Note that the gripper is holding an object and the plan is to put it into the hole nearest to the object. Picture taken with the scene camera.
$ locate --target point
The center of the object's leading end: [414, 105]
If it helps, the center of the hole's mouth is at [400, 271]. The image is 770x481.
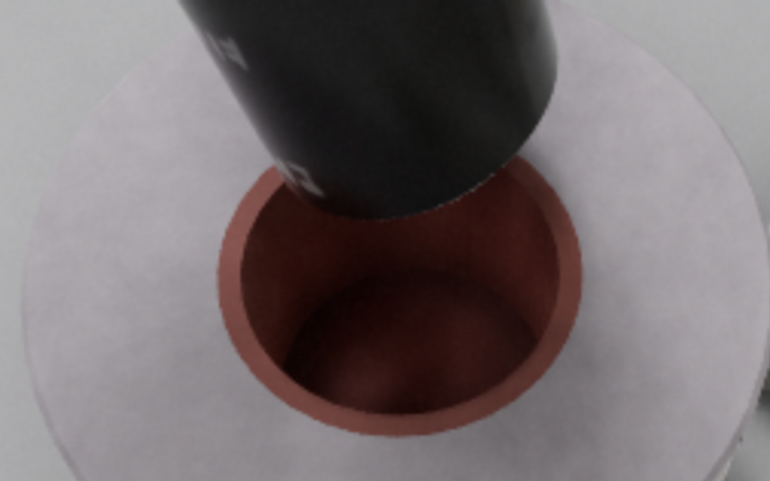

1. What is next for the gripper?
Swing the object's top 15.6° right and 6.5° closer to the camera, pivoting on its bottom. Move the object 3.1 mm left and 9.2 mm closer to the camera. Then guide it straight in.
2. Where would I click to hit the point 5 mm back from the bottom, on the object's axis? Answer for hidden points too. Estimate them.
[395, 58]
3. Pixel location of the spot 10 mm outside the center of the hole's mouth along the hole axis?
[391, 200]
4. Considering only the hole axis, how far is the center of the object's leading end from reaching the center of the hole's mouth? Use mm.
10.9 mm
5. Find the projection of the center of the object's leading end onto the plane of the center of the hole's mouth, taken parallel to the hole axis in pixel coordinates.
[422, 190]
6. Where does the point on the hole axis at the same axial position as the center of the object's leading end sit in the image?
[390, 193]
